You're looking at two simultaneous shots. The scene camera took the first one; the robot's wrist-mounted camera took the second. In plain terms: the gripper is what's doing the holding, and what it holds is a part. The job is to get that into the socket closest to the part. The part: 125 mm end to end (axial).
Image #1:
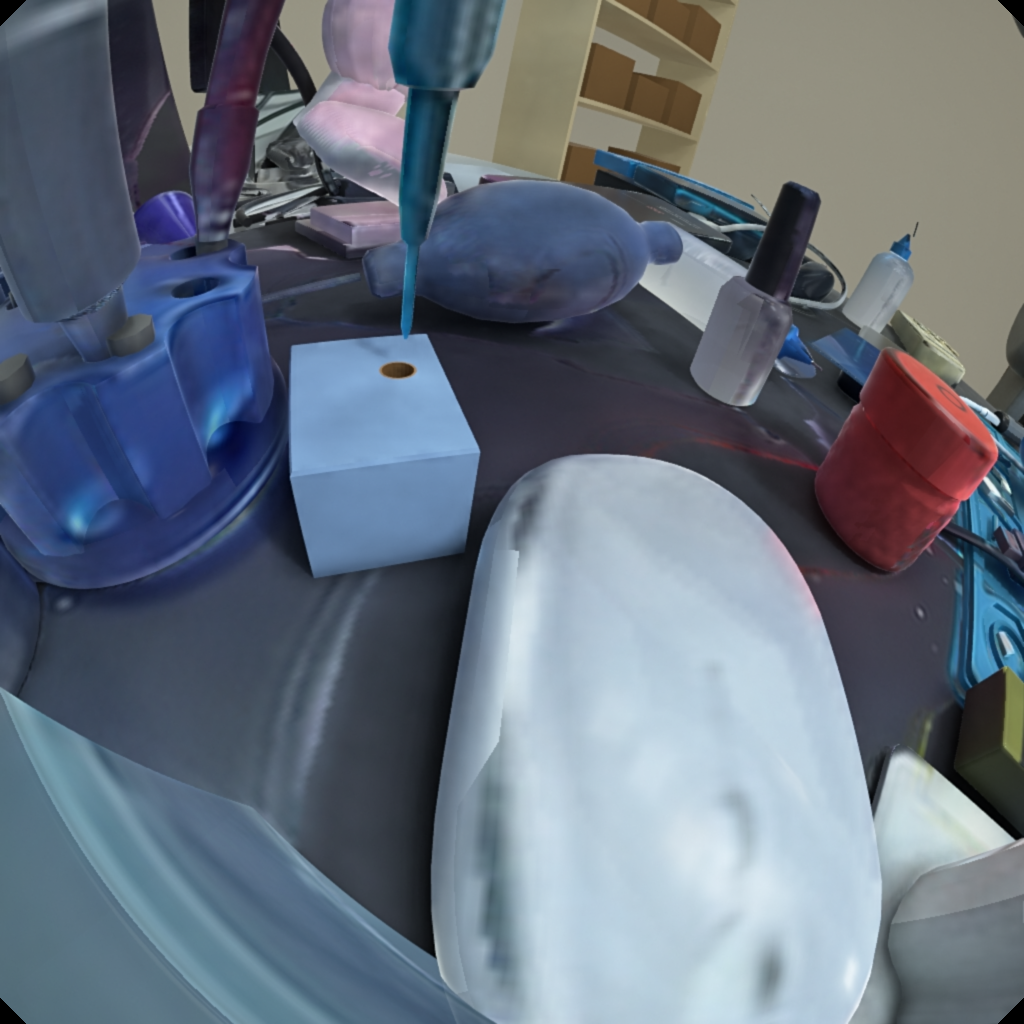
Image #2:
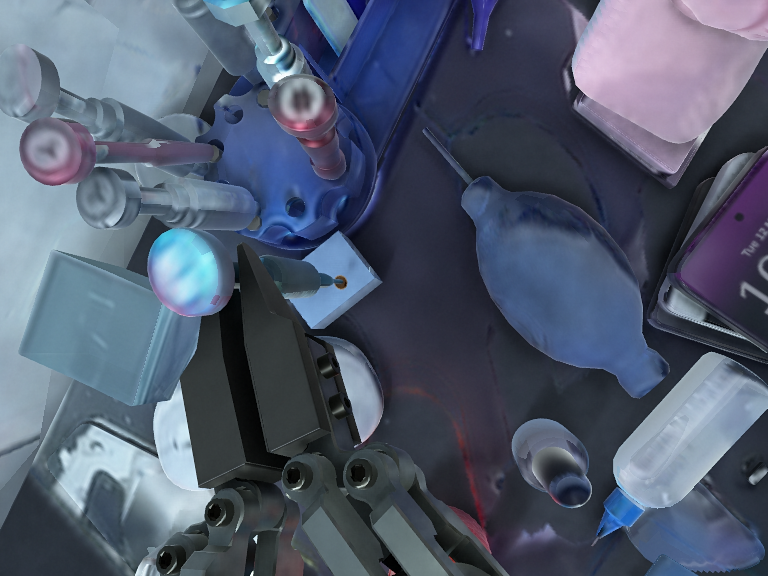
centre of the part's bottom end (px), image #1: (405, 338)
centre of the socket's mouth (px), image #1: (397, 370)
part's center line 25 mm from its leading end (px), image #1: (418, 200)
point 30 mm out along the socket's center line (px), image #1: (408, 200)
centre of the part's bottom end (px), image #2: (342, 281)
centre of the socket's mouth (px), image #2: (340, 282)
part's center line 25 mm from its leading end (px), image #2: (324, 280)
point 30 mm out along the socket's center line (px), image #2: (324, 276)
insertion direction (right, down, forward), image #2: [0.13, 0.06, 0.99]
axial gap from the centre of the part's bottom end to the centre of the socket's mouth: 5.4 mm
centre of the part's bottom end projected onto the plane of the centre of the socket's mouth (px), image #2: (345, 282)
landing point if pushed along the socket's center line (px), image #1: (404, 364)
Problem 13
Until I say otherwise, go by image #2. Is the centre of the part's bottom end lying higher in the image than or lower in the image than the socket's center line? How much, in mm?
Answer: 0.2 mm lower
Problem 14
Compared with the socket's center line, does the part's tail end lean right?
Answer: no
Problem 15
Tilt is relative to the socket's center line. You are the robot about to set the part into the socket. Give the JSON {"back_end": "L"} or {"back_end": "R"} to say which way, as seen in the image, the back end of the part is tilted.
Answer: {"back_end": "L"}
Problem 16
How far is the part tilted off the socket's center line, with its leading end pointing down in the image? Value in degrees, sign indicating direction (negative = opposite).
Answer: -3
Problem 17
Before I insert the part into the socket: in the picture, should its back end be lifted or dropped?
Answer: Lifted
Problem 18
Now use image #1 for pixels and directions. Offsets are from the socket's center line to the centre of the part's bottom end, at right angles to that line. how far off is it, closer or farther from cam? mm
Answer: farther, 1.8 mm
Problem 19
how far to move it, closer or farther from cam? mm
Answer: closer, 1.8 mm
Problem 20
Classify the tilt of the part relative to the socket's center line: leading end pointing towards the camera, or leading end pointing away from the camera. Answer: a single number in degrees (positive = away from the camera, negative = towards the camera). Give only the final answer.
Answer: 6
